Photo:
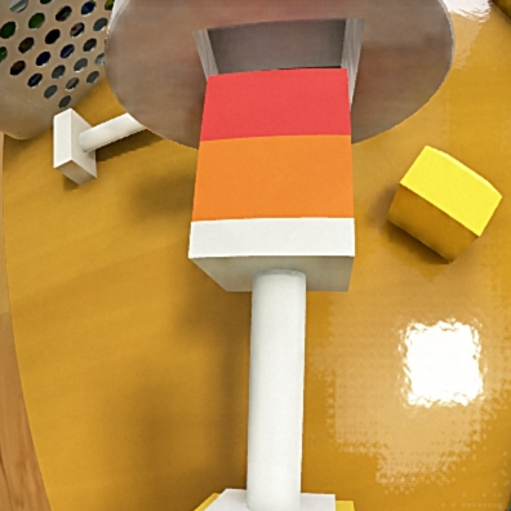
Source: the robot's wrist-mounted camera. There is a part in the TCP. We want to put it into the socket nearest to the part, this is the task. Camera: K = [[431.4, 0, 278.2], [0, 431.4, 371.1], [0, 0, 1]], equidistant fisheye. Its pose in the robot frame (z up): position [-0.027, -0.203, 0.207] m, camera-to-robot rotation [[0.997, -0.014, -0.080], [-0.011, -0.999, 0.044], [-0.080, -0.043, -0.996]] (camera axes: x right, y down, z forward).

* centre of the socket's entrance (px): (282, 73)
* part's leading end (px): (284, 108)
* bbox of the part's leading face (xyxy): [208, 68, 347, 142]
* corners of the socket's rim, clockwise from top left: (191, 31), (365, 18), (349, 112), (219, 122)
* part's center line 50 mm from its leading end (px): (278, 293)
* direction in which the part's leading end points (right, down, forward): [0.03, -1.00, 0.03]
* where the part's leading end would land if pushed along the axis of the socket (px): (282, 93)
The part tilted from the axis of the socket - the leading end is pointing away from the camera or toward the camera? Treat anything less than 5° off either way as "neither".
neither
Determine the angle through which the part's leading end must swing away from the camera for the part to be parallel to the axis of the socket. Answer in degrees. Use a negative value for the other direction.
0.9
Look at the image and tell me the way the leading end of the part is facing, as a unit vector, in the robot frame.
[0.04, 1.00, 0.01]
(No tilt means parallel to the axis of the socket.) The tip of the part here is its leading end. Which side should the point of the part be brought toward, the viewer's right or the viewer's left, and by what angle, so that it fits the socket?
The viewer's left, 5.7°
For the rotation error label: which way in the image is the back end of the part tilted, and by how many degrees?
Left, 5.7°
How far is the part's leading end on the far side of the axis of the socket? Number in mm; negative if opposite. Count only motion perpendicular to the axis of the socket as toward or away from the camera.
8.2
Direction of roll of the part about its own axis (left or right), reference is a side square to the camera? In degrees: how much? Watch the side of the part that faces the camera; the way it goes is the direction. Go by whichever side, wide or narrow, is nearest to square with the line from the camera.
left, 7.2°
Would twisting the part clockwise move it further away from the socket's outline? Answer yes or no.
No
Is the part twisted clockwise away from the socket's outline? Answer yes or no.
No
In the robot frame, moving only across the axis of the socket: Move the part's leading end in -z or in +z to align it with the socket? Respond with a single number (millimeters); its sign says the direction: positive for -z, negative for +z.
-8.2
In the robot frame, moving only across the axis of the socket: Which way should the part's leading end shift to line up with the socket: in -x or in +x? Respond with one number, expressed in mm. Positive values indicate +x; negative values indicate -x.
0.5
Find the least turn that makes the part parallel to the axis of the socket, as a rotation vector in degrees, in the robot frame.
[-1, 0, 6]
